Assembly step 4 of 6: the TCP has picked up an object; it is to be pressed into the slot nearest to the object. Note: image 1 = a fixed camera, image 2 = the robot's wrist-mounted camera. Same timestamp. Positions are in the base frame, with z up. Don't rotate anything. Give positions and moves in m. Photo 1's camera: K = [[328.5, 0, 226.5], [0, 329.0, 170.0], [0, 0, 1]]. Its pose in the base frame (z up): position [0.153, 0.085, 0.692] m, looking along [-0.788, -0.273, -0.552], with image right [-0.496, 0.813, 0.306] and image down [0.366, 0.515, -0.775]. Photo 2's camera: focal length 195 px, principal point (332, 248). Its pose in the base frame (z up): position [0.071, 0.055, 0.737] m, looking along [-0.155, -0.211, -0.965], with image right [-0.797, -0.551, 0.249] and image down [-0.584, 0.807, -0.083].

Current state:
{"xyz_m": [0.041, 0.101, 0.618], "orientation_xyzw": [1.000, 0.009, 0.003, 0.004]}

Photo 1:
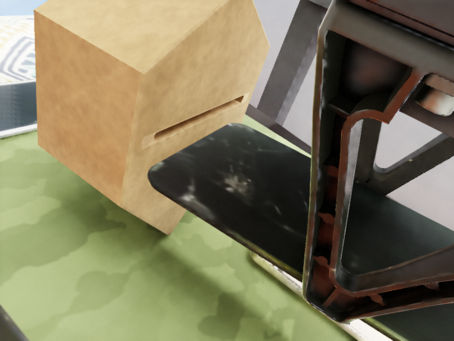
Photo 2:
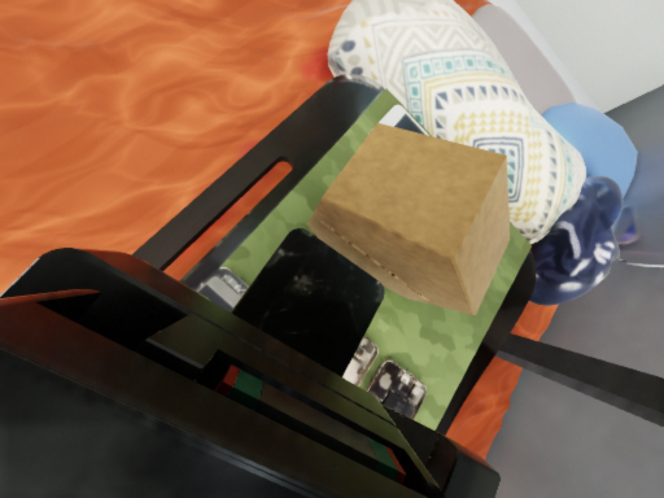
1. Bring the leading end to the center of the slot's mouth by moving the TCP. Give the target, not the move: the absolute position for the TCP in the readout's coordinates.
[0.022, 0.092, 0.623]
